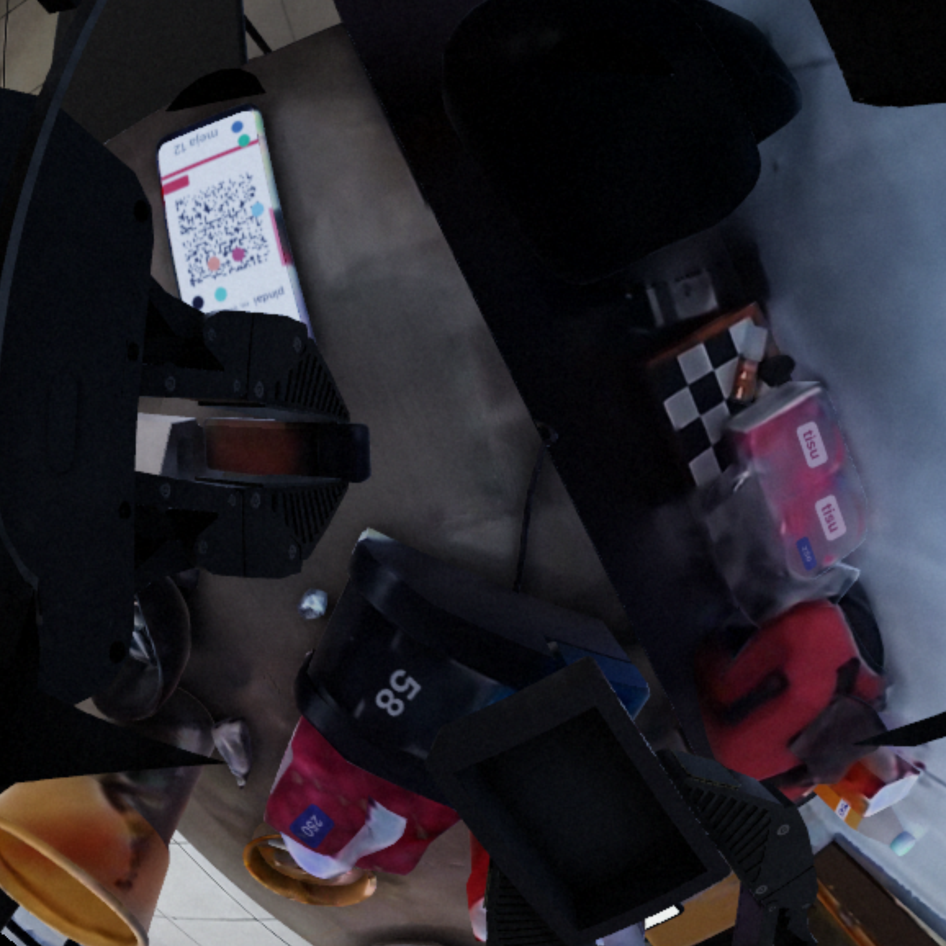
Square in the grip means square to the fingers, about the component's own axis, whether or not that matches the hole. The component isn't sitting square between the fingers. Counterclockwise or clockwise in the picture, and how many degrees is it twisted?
Counterclockwise, 8.5°
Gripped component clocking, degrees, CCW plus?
+8.5°
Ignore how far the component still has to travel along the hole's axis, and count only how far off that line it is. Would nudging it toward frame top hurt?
Yes
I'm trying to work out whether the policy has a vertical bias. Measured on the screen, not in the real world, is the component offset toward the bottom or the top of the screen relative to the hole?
Top
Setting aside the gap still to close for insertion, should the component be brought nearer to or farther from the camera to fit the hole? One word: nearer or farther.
nearer
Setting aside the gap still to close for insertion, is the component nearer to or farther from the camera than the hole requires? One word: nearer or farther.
farther
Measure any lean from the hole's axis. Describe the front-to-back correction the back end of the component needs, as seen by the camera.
Leaning away from the camera
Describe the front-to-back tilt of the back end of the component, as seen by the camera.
Leaning toward the camera
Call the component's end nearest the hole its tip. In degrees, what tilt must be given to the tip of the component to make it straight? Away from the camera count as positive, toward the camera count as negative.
-20.5°
